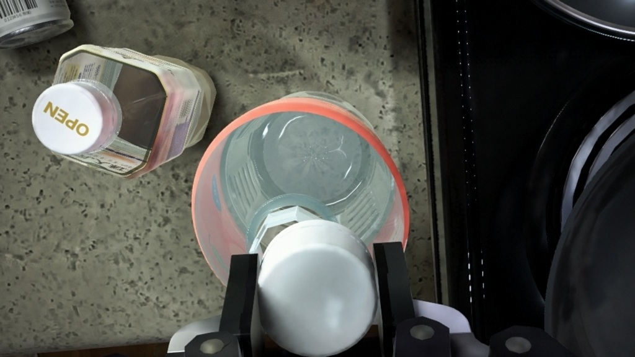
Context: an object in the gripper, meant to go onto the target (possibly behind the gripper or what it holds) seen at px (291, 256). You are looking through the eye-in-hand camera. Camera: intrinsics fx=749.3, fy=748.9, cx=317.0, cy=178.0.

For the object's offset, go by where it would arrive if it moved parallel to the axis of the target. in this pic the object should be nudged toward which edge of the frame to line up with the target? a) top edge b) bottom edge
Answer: b
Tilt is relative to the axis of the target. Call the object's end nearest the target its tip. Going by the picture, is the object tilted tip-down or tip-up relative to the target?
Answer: tip-up
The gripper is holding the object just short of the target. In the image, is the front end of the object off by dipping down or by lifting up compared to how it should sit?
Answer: up
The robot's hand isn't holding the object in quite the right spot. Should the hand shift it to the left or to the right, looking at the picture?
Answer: It should shift it to the left.
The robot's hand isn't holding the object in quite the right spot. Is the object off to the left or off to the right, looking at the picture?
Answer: It's off to the right.
